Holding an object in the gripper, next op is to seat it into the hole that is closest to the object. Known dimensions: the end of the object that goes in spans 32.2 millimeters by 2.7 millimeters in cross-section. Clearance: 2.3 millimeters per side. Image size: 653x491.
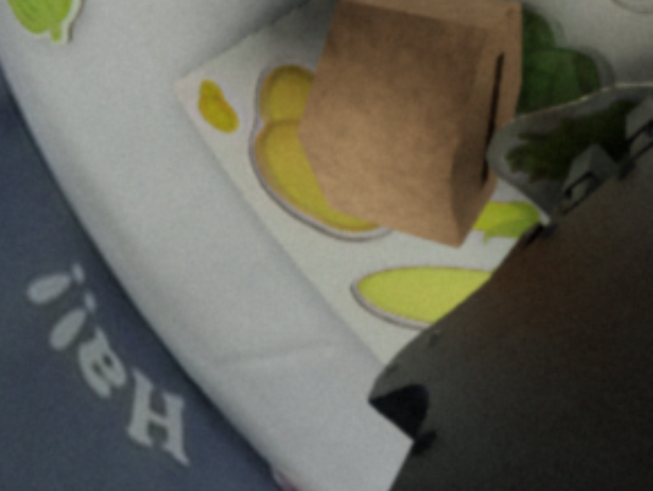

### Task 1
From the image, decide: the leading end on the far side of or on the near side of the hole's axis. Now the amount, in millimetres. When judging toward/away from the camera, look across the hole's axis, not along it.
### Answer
Can't tell exactly from this view: somewhere between 3.0 mm to the near side and 9.0 mm to the far side. A closer look or another angle would help.
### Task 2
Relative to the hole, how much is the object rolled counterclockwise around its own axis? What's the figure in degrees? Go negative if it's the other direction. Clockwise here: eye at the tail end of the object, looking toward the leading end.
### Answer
-7
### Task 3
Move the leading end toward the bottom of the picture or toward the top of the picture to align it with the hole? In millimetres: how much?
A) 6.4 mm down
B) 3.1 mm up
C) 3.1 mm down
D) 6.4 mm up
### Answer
D
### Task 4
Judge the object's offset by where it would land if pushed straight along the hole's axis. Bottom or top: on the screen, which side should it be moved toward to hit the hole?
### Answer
top
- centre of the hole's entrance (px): (492, 123)
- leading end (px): (488, 148)
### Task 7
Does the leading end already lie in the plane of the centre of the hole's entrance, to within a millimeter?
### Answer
yes
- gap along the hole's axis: 0.8 mm
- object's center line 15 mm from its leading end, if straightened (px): (547, 161)
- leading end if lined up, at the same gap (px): (494, 123)
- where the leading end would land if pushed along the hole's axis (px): (485, 147)
